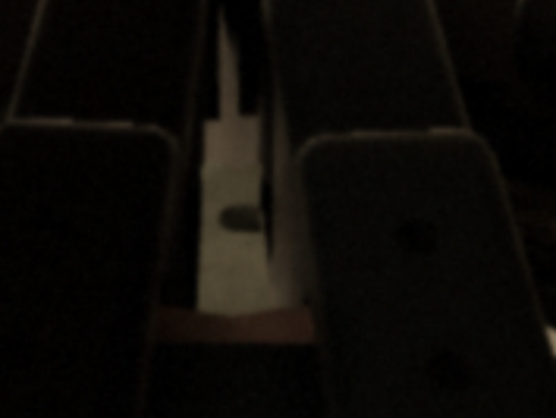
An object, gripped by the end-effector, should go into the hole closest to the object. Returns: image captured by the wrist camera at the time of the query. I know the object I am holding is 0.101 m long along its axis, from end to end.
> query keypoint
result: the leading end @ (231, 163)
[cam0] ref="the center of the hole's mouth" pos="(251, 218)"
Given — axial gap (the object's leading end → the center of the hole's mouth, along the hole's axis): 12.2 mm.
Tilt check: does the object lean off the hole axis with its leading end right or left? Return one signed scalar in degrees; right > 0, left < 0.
-9.5
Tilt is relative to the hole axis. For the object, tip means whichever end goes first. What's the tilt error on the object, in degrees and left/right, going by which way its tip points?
9.5° left
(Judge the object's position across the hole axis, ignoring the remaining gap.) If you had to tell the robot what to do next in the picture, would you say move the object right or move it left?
I'd say move it right.
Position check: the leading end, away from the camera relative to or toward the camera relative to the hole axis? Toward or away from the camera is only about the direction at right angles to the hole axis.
toward
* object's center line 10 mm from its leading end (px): (233, 94)
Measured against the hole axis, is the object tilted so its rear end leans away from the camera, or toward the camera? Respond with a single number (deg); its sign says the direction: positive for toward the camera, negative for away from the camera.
-2.4
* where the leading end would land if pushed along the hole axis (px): (246, 238)
